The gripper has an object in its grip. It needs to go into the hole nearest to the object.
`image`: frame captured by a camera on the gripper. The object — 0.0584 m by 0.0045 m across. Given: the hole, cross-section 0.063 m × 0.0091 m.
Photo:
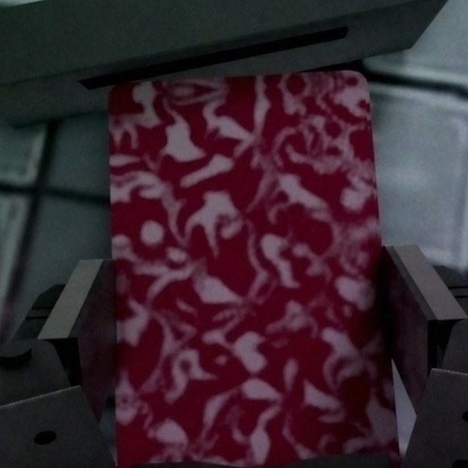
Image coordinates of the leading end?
x=238, y=78
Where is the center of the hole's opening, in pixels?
x=215, y=58
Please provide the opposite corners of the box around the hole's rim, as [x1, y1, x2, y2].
[76, 25, 351, 90]
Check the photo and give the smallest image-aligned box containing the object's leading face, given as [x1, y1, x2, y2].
[111, 69, 360, 87]
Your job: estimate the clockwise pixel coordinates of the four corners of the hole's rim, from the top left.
x=76, y=80, x=351, y=25, x=345, y=38, x=85, y=90
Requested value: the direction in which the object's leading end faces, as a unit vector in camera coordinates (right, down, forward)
[-0.05, -0.98, 0.18]
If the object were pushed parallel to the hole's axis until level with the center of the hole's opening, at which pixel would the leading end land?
x=232, y=53
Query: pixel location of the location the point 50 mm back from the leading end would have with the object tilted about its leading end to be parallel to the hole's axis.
x=285, y=299
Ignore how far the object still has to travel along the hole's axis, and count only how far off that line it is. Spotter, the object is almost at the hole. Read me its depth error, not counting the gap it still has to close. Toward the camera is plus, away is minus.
+1.6 mm
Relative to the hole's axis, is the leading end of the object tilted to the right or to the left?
Right
